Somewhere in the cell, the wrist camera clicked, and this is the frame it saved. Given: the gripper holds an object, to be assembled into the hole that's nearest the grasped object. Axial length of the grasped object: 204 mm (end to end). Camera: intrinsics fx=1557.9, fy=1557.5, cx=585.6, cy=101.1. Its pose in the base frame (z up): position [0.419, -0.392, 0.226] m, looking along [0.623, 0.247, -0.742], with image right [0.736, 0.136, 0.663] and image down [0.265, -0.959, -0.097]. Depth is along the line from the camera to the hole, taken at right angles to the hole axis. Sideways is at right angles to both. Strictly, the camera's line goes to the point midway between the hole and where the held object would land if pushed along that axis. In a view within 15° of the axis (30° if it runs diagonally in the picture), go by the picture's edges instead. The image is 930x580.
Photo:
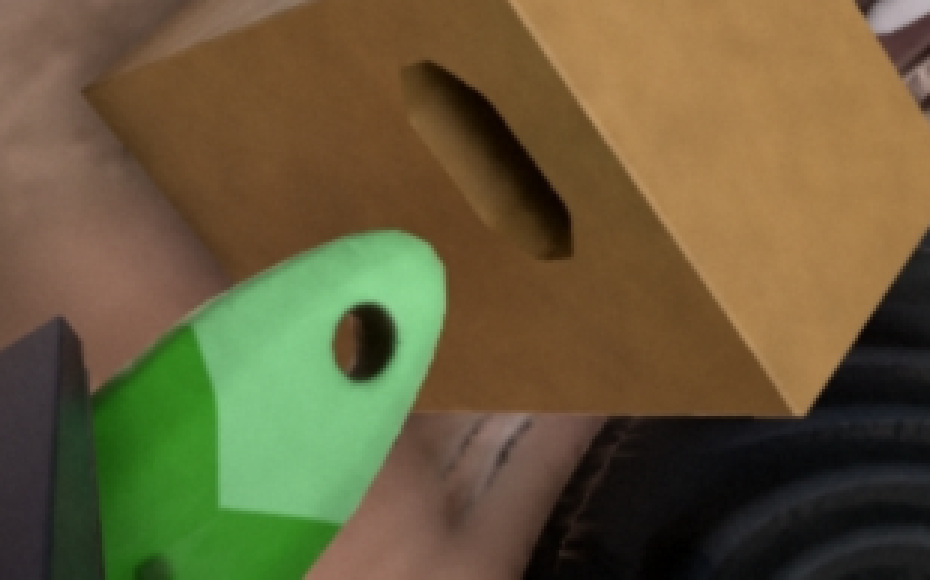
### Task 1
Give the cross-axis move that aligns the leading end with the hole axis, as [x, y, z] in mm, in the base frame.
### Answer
[-1.2, 0.9, -1.0]
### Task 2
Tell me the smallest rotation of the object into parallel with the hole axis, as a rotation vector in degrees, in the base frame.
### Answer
[4, -3, 3]
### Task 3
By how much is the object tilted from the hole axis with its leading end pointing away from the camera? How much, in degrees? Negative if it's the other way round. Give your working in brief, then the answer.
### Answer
If it were straight, the object would be seen about 63° from end-on
It's seen about 57° from end-on
Its tail end leans 63 - 57 = 6° nearer to the camera, so its leading end points further from the camera
So: 6
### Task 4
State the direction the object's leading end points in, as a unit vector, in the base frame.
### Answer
[0.64, 0.76, -0.08]
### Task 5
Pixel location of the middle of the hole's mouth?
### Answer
(486, 164)
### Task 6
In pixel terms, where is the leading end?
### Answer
(425, 253)
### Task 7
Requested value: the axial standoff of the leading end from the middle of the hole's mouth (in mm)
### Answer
14.1
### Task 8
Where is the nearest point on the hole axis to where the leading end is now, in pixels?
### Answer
(412, 243)
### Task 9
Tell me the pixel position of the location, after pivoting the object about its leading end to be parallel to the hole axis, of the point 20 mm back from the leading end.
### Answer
(307, 380)
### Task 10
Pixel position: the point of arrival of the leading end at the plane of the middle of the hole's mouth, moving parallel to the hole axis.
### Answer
(499, 174)
